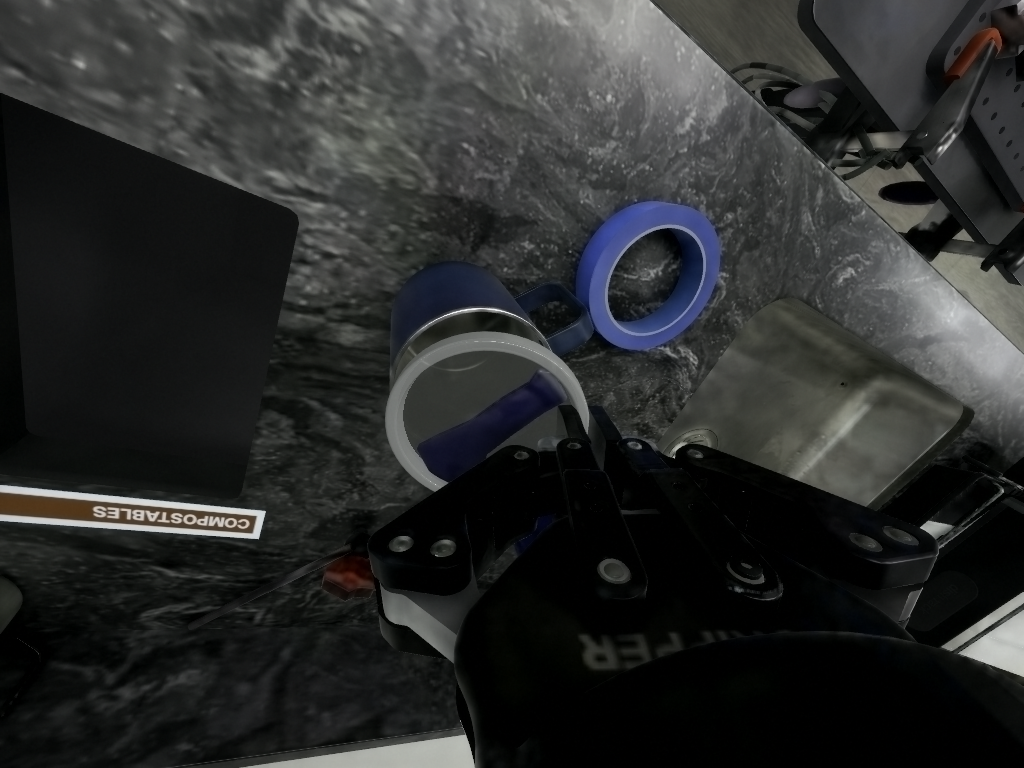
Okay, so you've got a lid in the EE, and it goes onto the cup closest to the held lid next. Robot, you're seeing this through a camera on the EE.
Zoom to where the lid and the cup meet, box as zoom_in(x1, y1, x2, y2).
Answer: zoom_in(280, 200, 590, 510)
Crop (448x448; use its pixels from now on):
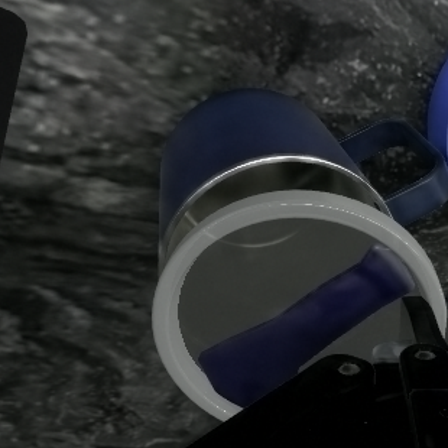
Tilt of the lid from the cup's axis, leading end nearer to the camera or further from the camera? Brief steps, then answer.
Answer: Leading end at (301, 321)
10 mm back along its center line: (300, 340)
If it were straight, that would be at (308, 340)
The difference has a component of 2.0 px nearer to the camera
At about 2.53 px/mm, that's 2.0 / 2.53 = 0.8 mm
Its tail end leans asin(0.8 / 10) = 5° that way, so its leading end points further from the camera
Answer: further
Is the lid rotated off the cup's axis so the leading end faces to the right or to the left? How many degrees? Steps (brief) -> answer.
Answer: Leading end at (301, 321)
10 mm back along its center line: (300, 340)
If it were straight, that would be at (308, 340)
The difference has a component of 7.5 px to the left
At about 3.31 px/mm, that's 7.5 / 3.31 = 2.3 mm
Its tail end leans asin(2.3 / 10) = 13° that way, so its leading end points to the right
Answer: right, 13°
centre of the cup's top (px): (285, 272)
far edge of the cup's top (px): (315, 359)
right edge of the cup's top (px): (399, 233)
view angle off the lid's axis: 36°
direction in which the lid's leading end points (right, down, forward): [-0.01, -0.50, 0.87]
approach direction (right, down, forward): [-0.25, -0.50, 0.83]
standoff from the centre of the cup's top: 28.4 mm
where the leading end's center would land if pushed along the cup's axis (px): (285, 275)
